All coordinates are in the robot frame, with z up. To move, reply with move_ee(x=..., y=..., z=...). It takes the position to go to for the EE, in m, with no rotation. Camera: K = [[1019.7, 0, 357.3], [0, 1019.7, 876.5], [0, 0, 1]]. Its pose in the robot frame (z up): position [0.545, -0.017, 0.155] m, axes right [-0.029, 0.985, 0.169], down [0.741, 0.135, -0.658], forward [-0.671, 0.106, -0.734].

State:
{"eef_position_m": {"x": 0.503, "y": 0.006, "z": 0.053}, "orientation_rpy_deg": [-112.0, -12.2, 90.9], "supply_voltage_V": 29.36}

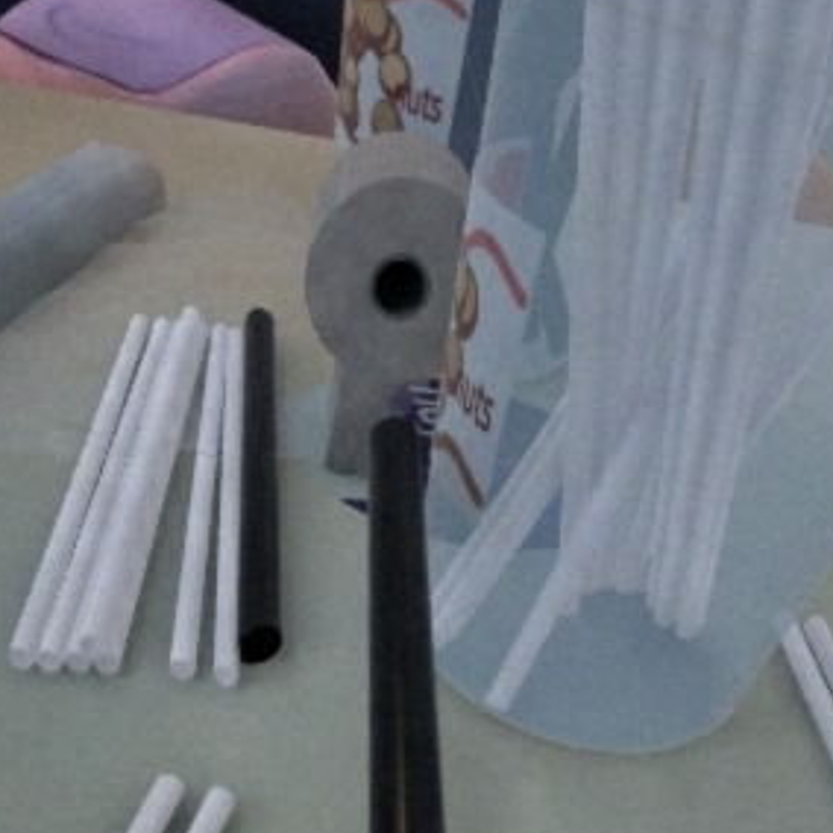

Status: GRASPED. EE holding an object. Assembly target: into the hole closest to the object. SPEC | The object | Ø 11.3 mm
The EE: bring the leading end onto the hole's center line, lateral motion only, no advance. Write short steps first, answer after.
Now at {"x": 0.503, "y": 0.006, "z": 0.053}
Move by {"x": 0.000, "y": 0.003, "z": 0.001}
x: 0.503 + 0.000 = 0.503
y: 0.006 + 0.003 = 0.009
z: 0.053 + 0.001 = 0.054
Answer: move_ee(x=0.503, y=0.009, z=0.054)
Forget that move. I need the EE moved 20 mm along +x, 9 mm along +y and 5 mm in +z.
move_ee(x=0.523, y=0.015, z=0.058)
